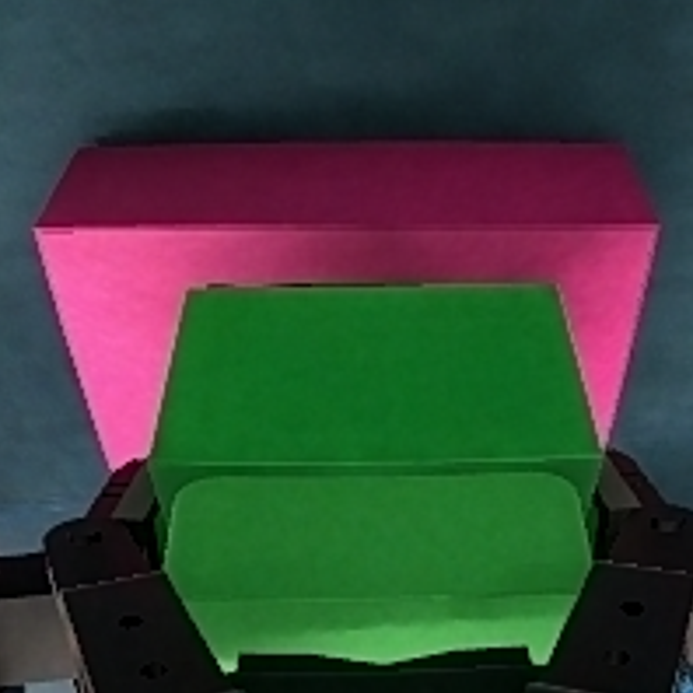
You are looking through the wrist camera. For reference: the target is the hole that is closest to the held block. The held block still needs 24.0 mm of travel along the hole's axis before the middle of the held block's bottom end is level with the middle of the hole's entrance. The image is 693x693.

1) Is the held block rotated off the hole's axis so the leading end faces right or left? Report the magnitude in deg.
left, 1°
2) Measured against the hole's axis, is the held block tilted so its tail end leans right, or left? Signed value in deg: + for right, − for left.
1
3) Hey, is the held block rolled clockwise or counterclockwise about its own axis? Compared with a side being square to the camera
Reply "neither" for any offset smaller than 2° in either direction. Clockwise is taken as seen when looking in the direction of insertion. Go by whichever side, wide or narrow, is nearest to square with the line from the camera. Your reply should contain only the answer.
neither
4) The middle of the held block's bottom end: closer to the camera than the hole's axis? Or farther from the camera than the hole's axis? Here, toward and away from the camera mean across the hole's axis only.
closer
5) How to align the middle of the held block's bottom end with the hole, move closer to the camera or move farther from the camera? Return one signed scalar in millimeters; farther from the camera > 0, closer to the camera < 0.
21.8
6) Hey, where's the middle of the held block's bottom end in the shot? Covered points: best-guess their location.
(373, 413)
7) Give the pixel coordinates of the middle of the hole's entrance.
(374, 400)
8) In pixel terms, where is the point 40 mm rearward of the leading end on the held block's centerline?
(378, 598)
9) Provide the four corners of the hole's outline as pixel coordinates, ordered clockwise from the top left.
(204, 284), (540, 282), (509, 488), (243, 489)
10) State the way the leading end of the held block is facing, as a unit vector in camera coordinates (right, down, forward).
[-0.04, -0.61, 0.79]
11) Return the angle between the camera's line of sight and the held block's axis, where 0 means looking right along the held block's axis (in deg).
48°
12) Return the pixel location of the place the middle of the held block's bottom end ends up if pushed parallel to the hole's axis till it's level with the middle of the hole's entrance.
(373, 328)
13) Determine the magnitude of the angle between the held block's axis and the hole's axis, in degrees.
1°
